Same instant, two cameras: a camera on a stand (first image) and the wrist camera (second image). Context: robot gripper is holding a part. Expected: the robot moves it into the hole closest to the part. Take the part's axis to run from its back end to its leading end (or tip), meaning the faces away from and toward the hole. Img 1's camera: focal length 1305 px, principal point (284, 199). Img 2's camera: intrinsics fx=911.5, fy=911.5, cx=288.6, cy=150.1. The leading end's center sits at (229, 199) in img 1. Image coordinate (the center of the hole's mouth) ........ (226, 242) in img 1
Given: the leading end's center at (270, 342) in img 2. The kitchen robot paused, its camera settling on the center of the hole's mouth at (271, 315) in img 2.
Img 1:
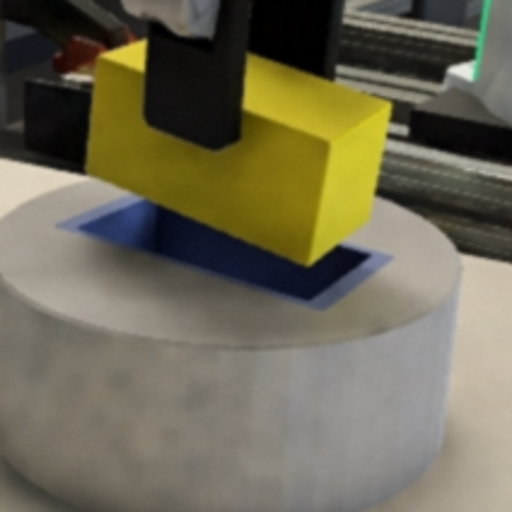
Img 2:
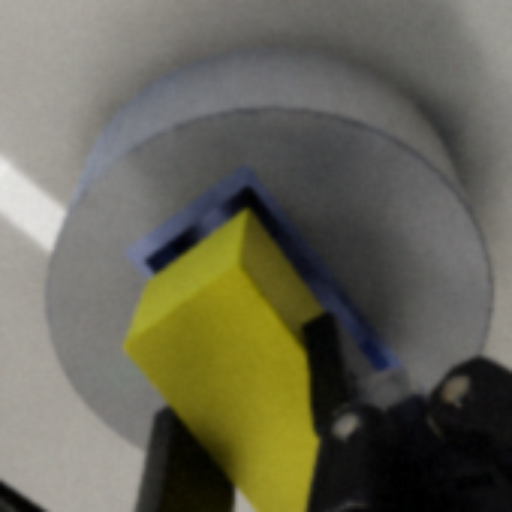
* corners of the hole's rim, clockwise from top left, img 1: (73, 227), (158, 193), (380, 256), (306, 301)
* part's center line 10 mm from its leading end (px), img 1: (233, 158)
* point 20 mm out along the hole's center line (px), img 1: (230, 159)
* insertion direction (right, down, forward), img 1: [-0.06, 0.94, 0.34]
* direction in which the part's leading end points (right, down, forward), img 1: [-0.12, 0.90, 0.43]
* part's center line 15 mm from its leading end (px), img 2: (270, 378)
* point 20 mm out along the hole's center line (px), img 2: (272, 368)
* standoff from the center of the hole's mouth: 1.0 cm
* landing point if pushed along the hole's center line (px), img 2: (270, 315)
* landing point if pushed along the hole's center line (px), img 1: (226, 242)
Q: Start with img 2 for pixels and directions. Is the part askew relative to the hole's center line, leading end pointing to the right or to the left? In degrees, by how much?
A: 1.1° right
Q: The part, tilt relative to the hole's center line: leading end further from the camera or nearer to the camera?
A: further
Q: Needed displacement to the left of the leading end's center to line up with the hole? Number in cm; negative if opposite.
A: 0.0
